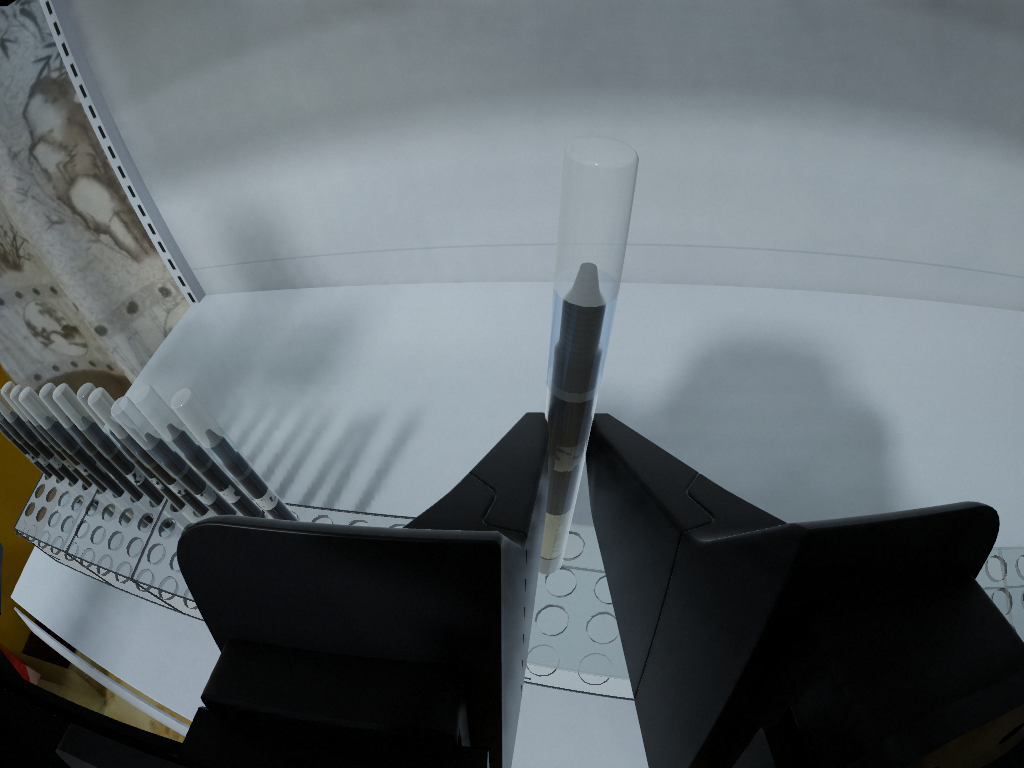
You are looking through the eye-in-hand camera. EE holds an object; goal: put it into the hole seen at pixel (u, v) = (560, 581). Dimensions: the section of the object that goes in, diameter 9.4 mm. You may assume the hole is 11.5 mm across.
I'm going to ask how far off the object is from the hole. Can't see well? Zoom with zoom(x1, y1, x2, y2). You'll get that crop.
zoom(480, 540, 620, 680)
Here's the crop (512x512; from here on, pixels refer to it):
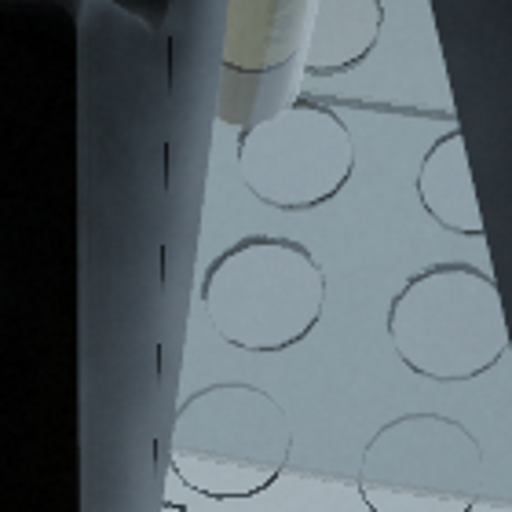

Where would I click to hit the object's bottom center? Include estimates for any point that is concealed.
(244, 81)

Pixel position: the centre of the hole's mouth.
(294, 152)

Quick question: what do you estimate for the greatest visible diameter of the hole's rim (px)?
115

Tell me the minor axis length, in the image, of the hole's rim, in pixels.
103

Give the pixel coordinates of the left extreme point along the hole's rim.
(238, 167)

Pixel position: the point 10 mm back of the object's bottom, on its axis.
(251, 36)

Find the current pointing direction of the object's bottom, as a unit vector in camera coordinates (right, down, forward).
[0.00, 0.66, 0.75]

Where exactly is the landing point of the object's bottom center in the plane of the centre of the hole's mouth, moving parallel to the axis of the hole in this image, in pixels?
(280, 204)

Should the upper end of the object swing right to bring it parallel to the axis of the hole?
no

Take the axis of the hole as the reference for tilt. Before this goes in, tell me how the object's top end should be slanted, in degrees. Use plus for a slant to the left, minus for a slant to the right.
+10°

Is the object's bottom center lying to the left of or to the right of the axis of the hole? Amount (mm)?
3 mm left

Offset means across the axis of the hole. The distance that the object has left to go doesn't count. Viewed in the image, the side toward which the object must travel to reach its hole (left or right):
Right

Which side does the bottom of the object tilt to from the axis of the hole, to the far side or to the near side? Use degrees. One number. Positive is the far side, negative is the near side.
4

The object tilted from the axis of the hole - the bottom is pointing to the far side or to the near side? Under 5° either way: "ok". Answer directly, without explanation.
ok

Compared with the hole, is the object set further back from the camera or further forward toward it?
Further forward

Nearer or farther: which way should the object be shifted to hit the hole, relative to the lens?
Farther
